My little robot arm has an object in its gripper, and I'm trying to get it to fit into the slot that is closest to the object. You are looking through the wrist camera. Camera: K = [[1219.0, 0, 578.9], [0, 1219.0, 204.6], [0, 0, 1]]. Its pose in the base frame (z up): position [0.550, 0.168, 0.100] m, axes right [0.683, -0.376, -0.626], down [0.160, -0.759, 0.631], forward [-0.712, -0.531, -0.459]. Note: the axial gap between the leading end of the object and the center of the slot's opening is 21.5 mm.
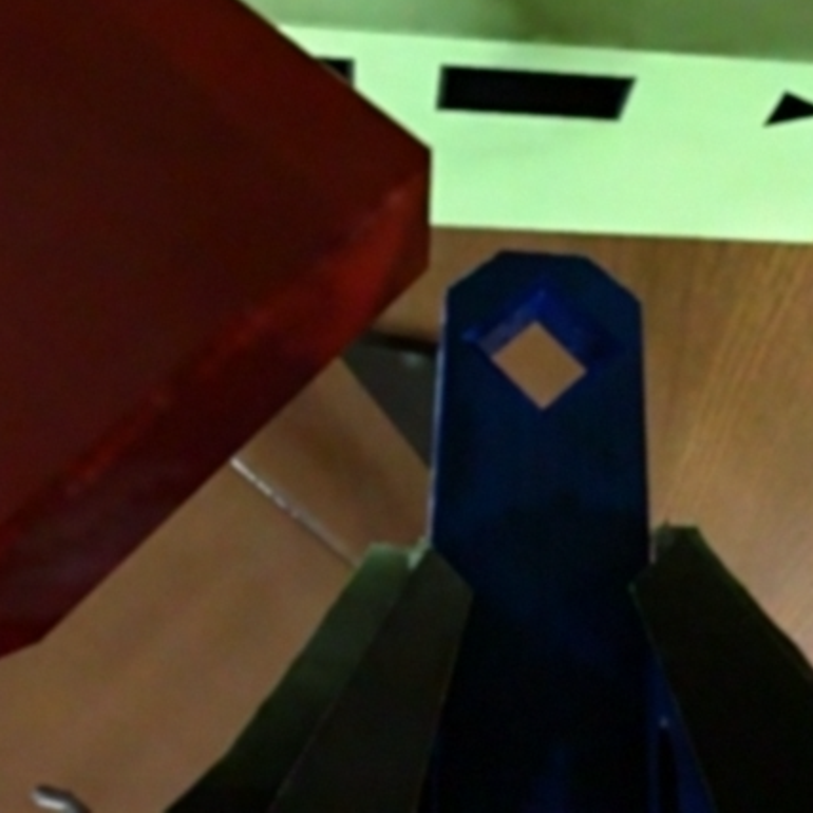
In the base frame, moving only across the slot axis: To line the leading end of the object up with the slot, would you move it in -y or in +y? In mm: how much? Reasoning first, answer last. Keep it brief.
Move right ≈ -0.5 mm, along [0.66, -0.39, -0.65]
Move away from the camera ≈ 3.3 mm, along [-0.60, -0.79, -0.14]
y: -0.5 × -0.39 + 3.3 × -0.79 = -2.4 mm
Answer: -y, 2.4 mm
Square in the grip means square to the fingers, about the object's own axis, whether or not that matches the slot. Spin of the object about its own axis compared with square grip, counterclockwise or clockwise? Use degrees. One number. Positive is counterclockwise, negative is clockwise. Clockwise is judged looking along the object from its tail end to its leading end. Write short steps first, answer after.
Across its leading end, its midline runs from (481, 268) to (598, 276)
Square in the fingers, that would run from (481, 272) to (599, 273)
So it's rolled about 7° clockwise
Answer: -7
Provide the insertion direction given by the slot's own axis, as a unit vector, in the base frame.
[-0.45, 0.48, -0.75]
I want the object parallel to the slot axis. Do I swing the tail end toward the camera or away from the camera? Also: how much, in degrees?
Away, 9°
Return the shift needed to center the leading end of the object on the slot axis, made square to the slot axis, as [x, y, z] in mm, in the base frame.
[-2.4, -2.4, -0.1]
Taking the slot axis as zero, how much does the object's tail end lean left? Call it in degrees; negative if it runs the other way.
+1
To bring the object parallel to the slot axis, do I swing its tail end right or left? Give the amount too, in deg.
Right, 1°
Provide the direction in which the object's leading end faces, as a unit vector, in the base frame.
[-0.52, 0.35, -0.78]
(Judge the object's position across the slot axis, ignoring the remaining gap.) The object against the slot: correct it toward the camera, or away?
away
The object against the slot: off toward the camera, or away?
toward the camera
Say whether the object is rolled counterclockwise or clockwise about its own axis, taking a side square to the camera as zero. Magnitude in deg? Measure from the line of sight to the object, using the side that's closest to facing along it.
Clockwise, 6°
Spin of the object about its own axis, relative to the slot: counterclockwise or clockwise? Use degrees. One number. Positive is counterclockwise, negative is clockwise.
+1
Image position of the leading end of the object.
(540, 272)
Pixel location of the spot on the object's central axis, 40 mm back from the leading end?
(533, 719)
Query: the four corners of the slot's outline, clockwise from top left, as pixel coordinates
(447, 65), (629, 78), (612, 120), (442, 109)
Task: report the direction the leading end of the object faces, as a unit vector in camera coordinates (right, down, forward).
[0.00, -0.84, 0.54]
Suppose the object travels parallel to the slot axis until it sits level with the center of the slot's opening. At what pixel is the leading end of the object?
(538, 78)
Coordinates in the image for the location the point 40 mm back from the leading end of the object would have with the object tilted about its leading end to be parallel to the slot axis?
(543, 727)
